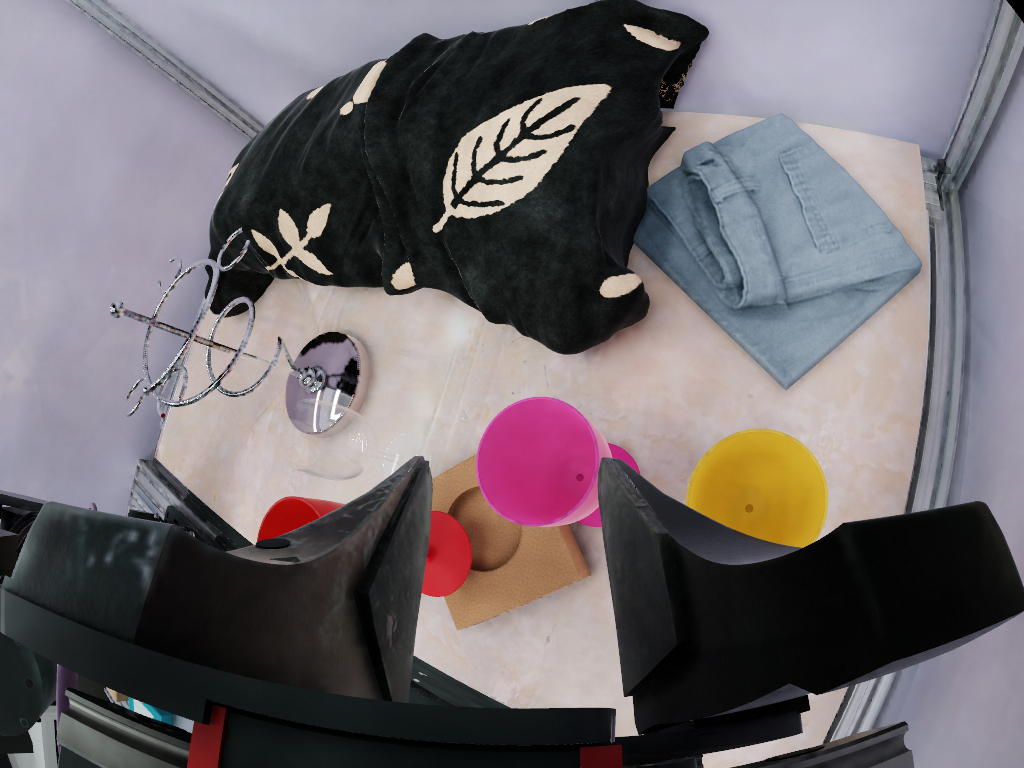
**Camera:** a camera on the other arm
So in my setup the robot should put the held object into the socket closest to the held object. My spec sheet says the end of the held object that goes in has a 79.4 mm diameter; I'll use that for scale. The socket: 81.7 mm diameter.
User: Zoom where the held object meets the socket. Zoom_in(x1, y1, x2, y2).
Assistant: zoom_in(310, 400, 570, 660)
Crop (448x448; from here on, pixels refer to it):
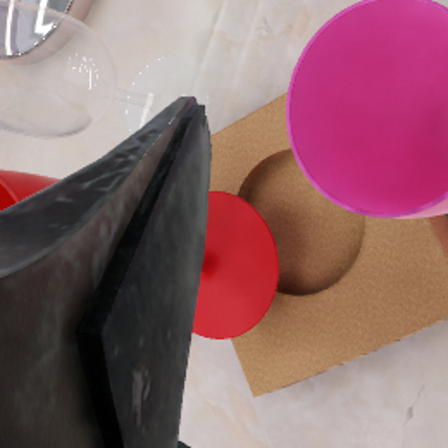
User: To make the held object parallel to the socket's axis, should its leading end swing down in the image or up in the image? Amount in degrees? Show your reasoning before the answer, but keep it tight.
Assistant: Leading end at (214, 265)
10 mm back along its center line: (203, 265)
If it were straight, that would be at (204, 265)
The difference has a component of 0.4 px down in the image
At about 1.9 px/mm, that's 0.4 / 1.9 = 0.2 mm
Its tail end leans asin(0.2 / 10) = 1° that way, so its leading end points up in the image
Answer: Down, 1°
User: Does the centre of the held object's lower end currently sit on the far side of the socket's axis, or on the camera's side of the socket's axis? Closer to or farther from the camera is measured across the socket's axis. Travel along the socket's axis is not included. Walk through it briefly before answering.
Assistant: Leading end at (214, 265), socket at (296, 221)
Gap along the axis ≈ 32.5 mm
Pushed straight in, it lands at (246, 264)
Its miss has a component of 50.0 px away from the camera
Scale that way ≈ 1.59 px/mm
Offset = 50.0 / 1.59 = 31.4 mm
Answer: Far side
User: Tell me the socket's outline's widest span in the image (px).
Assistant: 148 px
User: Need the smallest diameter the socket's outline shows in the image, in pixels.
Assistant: 133 px
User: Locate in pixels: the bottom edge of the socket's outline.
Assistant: (296, 295)
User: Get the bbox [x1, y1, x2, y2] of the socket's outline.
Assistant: [232, 147, 365, 295]
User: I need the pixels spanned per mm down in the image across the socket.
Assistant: 1.8
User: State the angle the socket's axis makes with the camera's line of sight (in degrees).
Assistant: 27°
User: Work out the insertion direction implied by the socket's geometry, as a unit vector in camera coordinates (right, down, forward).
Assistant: [0.41, 0.28, 0.87]
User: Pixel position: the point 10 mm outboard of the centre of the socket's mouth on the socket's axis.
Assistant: (287, 221)
